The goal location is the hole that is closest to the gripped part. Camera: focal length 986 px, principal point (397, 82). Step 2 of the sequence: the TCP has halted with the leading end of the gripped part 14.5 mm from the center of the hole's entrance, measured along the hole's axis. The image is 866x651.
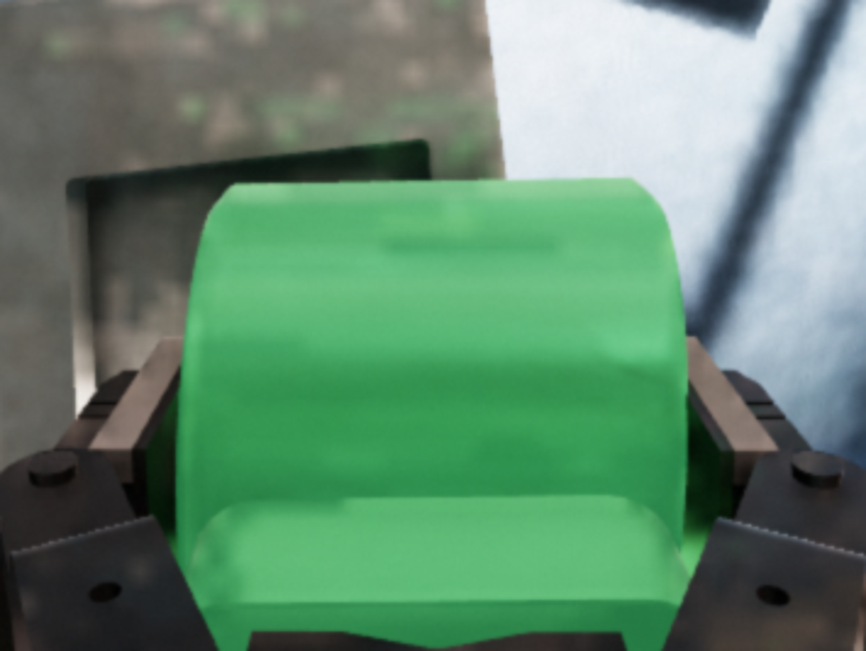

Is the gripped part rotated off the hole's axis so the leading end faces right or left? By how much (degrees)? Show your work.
Leading end at (426, 367)
50 mm back along its center line: (432, 545)
If it were straight, that would be at (424, 475)
The difference has a component of 7.5 px right
At about 8.91 px/mm, that's 7.5 / 8.91 = 0.8 mm
Its back end leans asin(0.8 / 50) = 1° that way, so its leading end points left
Answer: left, 1°
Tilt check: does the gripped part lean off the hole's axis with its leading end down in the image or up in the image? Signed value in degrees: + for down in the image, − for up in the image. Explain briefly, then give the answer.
Leading end at (426, 367)
50 mm back along its center line: (432, 545)
If it were straight, that would be at (424, 475)
The difference has a component of 71.8 px down in the image
At about 9.06 px/mm, that's 71.8 / 9.06 = 7.9 mm
Its back end leans asin(7.9 / 50) = 9° that way, so its leading end points up in the image
Answer: -9
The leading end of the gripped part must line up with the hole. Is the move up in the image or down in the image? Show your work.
Leading end at (426, 367), hole at (255, 336)
Gap along the axis ≈ 14.5 mm
Pushed straight in, it lands at (426, 347)
Its miss has a component of 9.8 px down in the image
Scale that way ≈ 5.67 px/mm
Offset = 9.8 / 5.67 = 1.7 mm
Answer: up
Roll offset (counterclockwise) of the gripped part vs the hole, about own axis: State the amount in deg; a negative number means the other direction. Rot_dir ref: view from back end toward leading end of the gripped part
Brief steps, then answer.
Across its leading end, its midline runs from (219, 370) to (633, 364)
Matched to the hole, that would run from (221, 389) to (633, 345)
So it's rolled about 5° clockwise
Answer: -5
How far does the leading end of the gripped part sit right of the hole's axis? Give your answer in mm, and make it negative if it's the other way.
30.4
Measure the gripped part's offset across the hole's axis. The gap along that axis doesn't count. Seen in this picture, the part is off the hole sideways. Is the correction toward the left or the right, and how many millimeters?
Toward the left, 30.4 mm
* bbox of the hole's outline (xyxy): [49, 138, 468, 536]
